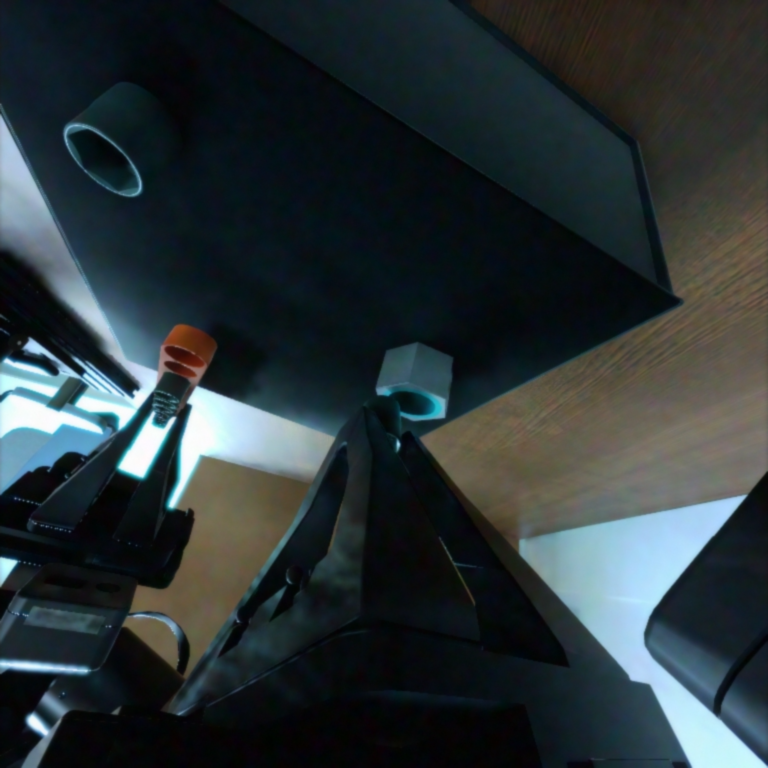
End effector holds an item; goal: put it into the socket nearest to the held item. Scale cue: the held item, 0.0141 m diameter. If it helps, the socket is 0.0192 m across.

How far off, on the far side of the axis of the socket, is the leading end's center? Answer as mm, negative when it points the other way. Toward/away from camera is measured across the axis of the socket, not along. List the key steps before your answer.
Leading end at (381, 408), socket at (411, 404)
Gap along the axis ≈ 6.6 mm
Pushed straight in, it lands at (385, 393)
Its miss has a component of 3.6 px closer to the camera
Scale that way ≈ 1.18 px/mm
Offset = 3.6 / 1.18 = 3.1 mm
Answer: -3.1
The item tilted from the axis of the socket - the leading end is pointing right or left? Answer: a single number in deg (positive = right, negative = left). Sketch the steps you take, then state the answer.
Leading end at (381, 408)
10 mm back along its center line: (381, 427)
If it were straight, that would be at (374, 433)
The difference has a component of 5.6 px right
At about 2.79 px/mm, that's 5.6 / 2.79 = 2.0 mm
Its rear end leans asin(2.0 / 10) = 12° that way, so its leading end points left
Answer: -12
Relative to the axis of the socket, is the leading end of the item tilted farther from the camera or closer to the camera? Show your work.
If it were straight, the item would be seen about 65° from end-on
It's seen about 40° from end-on
Its rear end leans 65 - 40 = 25° closer to the camera, so its leading end points farther from the camera
Answer: Farther
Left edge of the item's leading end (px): (362, 406)
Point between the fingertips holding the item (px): (377, 434)
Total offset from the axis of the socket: 11.1 mm
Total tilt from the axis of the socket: 28°
